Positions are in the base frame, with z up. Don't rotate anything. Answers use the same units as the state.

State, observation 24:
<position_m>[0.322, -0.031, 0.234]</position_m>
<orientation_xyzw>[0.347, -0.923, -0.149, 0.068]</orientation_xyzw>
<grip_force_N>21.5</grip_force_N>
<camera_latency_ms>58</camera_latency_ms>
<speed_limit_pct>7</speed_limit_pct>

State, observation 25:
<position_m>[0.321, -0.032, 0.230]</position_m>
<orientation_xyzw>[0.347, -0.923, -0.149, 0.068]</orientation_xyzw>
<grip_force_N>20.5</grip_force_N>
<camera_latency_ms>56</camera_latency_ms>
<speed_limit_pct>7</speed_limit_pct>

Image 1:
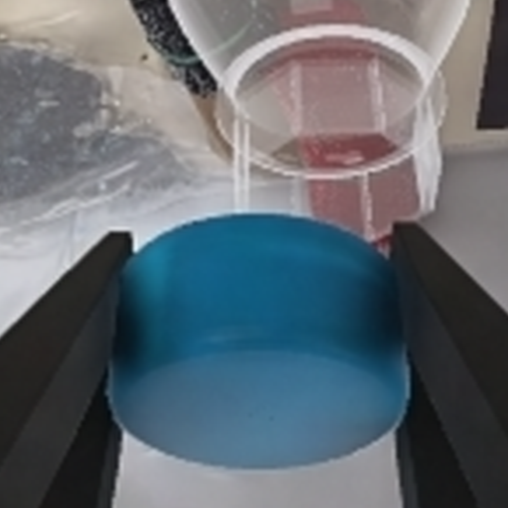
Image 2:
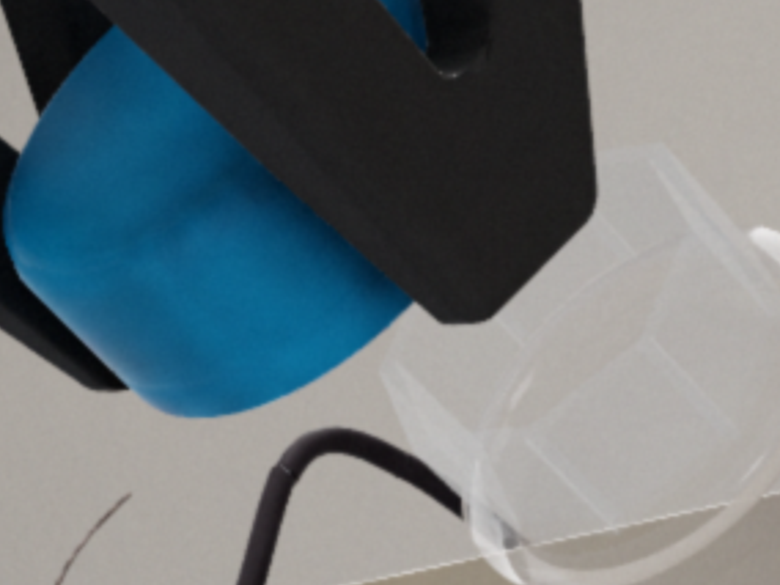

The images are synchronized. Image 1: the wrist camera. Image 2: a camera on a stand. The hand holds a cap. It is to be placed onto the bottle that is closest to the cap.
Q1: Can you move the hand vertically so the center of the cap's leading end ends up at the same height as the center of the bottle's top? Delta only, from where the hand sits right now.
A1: [0.000, 0.000, -0.012]
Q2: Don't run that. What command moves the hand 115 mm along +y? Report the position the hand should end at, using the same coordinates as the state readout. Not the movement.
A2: [0.321, 0.083, 0.230]
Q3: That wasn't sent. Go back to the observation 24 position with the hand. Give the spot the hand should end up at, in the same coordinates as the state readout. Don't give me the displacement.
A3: [0.322, -0.031, 0.234]
